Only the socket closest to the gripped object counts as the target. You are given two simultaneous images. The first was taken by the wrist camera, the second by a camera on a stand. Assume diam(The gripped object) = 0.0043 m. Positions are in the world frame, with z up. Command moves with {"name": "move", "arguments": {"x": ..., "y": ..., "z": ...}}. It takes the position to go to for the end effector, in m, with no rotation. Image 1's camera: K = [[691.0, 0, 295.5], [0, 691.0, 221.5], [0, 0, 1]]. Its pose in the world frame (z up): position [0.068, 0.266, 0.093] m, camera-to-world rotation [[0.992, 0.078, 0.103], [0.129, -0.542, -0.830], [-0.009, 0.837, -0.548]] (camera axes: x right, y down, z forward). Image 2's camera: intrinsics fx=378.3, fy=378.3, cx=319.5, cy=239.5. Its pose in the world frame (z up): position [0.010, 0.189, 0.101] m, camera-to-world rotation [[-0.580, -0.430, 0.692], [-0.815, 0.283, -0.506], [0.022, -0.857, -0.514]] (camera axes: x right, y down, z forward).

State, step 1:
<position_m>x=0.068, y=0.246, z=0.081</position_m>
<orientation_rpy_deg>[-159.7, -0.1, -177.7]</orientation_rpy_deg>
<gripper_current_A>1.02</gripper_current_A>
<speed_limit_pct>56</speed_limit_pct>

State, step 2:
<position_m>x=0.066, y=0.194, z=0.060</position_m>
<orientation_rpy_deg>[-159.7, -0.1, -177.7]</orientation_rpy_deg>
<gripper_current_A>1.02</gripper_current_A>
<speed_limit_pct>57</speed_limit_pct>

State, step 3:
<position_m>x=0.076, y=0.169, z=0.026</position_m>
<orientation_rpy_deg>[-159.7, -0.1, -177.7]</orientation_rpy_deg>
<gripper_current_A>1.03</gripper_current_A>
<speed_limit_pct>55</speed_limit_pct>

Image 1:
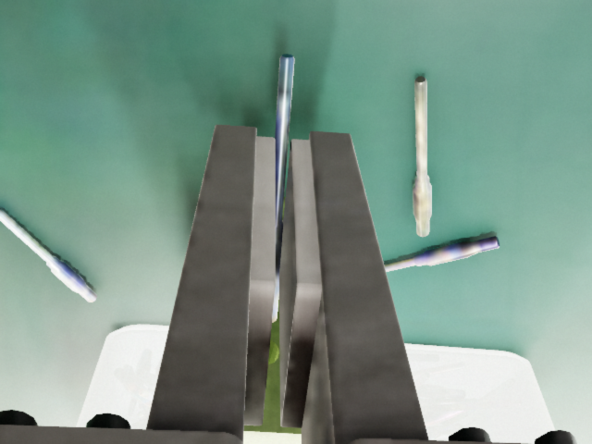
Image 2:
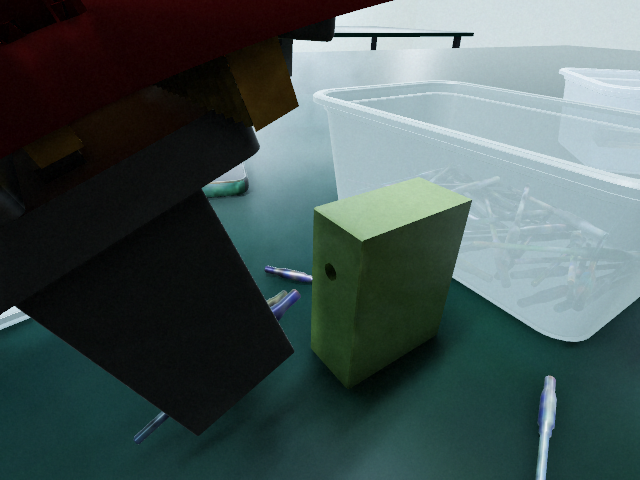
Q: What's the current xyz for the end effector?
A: x=0.076, y=0.169, z=0.026
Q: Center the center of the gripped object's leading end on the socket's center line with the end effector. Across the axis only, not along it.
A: {"name": "move", "arguments": {"x": 0.077, "y": 0.169, "z": 0.028}}
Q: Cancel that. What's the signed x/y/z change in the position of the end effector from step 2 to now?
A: x=0.010, y=-0.025, z=-0.034
